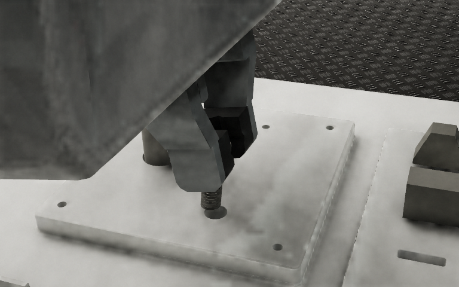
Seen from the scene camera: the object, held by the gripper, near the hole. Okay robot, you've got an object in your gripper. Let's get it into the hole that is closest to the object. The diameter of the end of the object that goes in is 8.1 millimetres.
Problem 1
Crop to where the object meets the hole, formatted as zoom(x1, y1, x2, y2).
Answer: zoom(160, 160, 260, 260)
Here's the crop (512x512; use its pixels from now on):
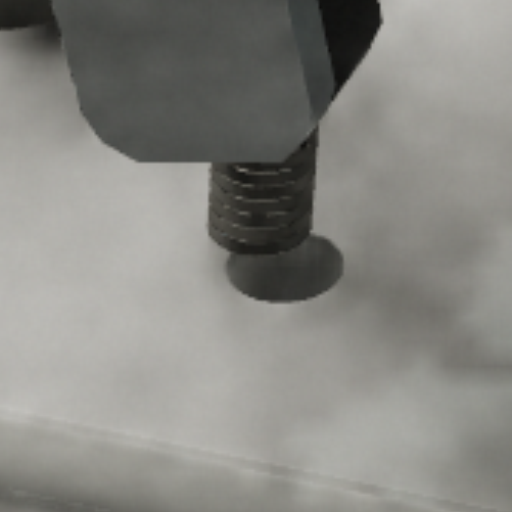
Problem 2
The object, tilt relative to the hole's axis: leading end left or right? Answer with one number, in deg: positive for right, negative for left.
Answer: -6
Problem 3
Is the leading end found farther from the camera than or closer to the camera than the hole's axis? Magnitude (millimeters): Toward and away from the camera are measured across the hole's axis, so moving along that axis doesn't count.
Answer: farther, 3.0 mm
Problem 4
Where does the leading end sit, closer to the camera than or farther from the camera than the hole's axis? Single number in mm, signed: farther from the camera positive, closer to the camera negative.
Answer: 3.0
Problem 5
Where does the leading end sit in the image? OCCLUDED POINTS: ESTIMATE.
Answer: (259, 228)
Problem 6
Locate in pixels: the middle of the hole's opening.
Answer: (285, 265)
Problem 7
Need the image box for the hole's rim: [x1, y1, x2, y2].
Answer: [227, 230, 342, 300]
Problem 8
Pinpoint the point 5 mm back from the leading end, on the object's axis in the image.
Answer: (262, 175)
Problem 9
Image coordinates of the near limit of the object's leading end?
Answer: (261, 260)
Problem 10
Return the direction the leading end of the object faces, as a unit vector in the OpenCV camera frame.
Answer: [-0.06, 0.86, 0.50]
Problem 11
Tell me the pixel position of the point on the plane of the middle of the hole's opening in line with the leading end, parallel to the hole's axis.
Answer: (260, 243)
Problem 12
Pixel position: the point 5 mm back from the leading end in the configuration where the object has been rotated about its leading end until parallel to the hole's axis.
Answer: (255, 176)
